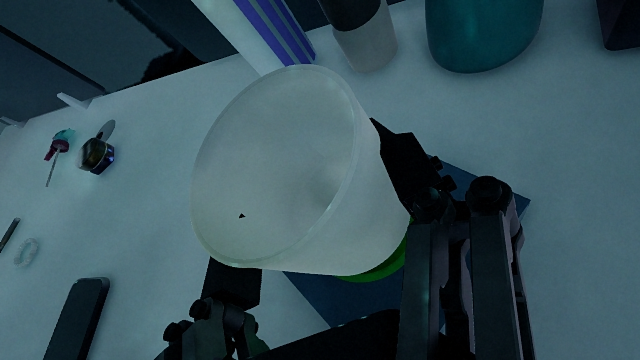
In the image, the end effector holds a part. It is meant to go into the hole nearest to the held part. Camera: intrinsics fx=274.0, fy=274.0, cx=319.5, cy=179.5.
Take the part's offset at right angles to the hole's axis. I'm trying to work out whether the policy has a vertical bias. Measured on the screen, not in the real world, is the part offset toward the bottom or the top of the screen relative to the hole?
Bottom
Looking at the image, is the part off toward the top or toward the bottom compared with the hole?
It's off toward the bottom of the image.
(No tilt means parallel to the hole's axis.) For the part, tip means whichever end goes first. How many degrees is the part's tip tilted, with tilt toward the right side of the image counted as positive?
2°
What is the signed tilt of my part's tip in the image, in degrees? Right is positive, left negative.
2°
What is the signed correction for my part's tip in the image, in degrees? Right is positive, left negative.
-2°
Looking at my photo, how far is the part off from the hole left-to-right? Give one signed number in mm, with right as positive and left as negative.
+4.4 mm
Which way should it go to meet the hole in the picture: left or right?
Left
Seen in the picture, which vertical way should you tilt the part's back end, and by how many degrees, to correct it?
Up, 2°
